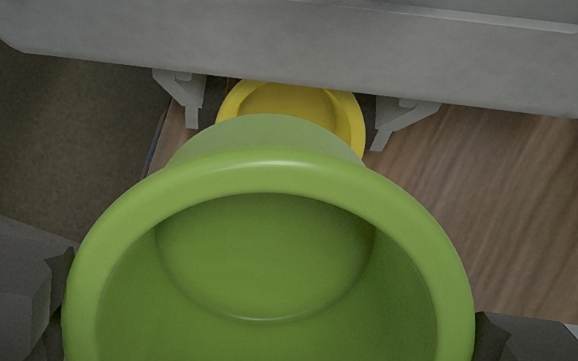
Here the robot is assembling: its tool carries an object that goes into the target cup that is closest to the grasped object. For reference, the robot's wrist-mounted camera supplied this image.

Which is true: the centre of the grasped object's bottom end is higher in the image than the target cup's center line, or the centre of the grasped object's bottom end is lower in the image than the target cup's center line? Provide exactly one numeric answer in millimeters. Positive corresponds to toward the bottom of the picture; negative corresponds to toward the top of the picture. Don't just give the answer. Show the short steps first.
Leading end at [263, 224], target cup at [289, 141]
Gap along the axis ≈ 128.9 mm
Pushed straight in, it lands at [263, 105]
Its miss has a component of 35.7 px toward the top of the picture
Scale that way ≈ 2.78 px/mm
Offset = 35.7 / 2.78 = 12.8 mm
So: -12.8
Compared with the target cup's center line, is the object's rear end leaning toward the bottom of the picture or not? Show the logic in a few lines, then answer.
Leading end at [263, 224]
30 mm back along its center line: [263, 319]
If it were straight, that would be at [264, 301]
The difference has a component of 18.6 px toward the bottom of the picture
At about 6.88 px/mm, that's 18.6 / 6.88 = 2.7 mm
Its rear end leans asin(2.7 / 30) = 5° that way, so its leading end points toward the top of the picture
So: Yes
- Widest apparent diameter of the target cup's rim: 125 px
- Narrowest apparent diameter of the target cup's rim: 119 px
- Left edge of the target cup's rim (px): [227, 140]
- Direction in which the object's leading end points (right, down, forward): [0.07, -0.43, 0.90]
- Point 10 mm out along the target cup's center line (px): [290, 147]
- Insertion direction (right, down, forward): [0.07, -0.34, 0.94]
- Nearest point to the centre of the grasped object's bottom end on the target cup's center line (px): [315, 294]
